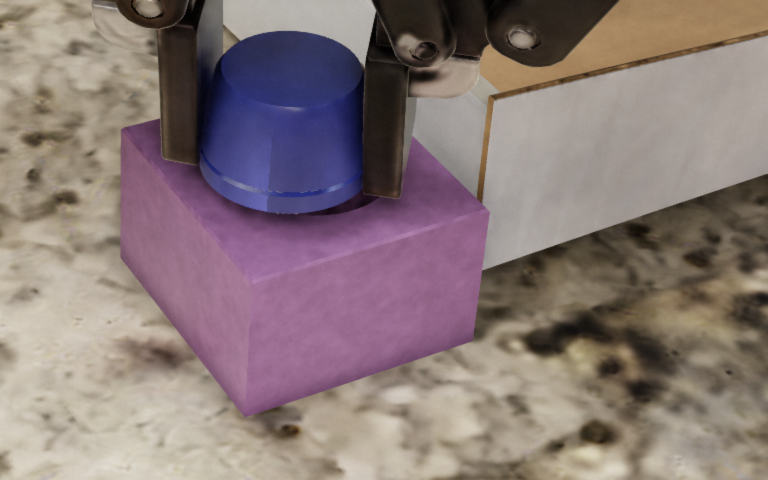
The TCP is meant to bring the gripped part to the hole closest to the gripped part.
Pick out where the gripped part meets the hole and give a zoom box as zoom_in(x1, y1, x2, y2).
zoom_in(0, 0, 430, 430)
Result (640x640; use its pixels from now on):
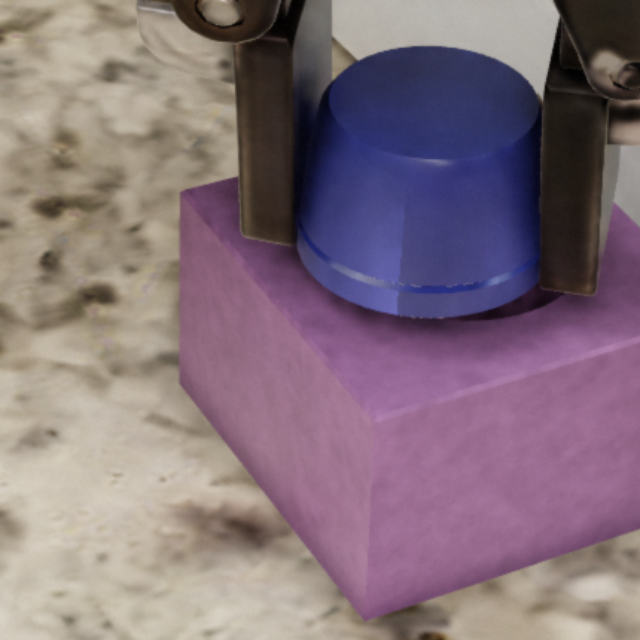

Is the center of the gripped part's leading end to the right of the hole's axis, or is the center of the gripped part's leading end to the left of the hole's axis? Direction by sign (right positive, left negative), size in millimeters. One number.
-4

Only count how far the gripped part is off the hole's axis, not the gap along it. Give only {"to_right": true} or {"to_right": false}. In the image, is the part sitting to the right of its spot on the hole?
{"to_right": false}

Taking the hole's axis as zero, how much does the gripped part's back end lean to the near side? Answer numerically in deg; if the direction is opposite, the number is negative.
0.6

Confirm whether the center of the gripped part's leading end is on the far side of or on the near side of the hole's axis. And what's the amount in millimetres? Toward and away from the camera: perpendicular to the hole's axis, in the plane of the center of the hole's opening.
near side, 12 mm
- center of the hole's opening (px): (460, 245)
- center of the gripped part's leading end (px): (425, 247)
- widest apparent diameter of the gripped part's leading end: 256 px
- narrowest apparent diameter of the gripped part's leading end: 148 px
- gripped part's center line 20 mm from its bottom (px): (432, 112)
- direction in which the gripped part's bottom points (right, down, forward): [-0.07, 0.79, 0.61]
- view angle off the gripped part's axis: 54.3°
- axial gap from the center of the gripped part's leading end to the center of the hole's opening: 8 mm
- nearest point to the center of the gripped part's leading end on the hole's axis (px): (463, 196)
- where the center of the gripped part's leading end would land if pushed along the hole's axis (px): (422, 297)
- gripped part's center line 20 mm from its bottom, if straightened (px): (433, 111)
